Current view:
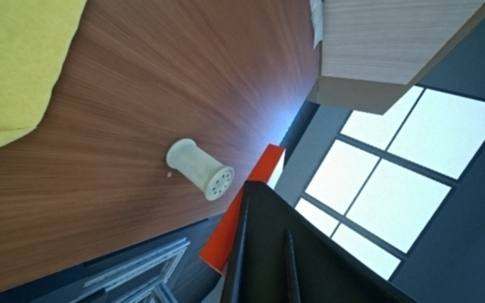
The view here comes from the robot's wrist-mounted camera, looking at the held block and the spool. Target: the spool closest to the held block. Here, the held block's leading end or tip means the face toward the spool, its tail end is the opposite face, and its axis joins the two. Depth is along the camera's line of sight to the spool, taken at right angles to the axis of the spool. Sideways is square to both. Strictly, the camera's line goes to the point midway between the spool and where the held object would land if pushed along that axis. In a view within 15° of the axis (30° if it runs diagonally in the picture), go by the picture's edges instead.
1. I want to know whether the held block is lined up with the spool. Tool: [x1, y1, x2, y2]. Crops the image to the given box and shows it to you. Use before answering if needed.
[140, 90, 350, 300]
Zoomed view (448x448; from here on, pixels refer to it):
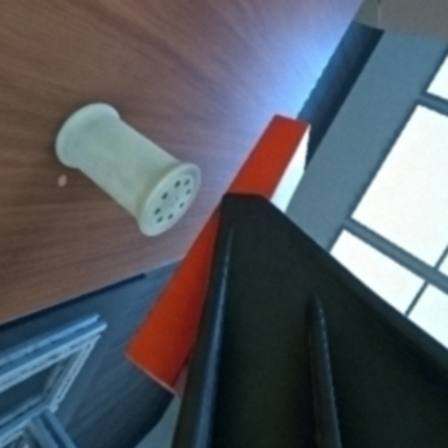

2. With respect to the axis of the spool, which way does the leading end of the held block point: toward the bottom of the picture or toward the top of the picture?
down

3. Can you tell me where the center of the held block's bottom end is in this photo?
(222, 227)

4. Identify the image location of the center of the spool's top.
(174, 201)

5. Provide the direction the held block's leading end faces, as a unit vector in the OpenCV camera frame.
[-0.87, -0.29, 0.40]

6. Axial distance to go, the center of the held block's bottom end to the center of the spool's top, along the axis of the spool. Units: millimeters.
19.8 mm

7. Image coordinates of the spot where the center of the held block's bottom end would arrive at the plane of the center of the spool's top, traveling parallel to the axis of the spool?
(178, 194)
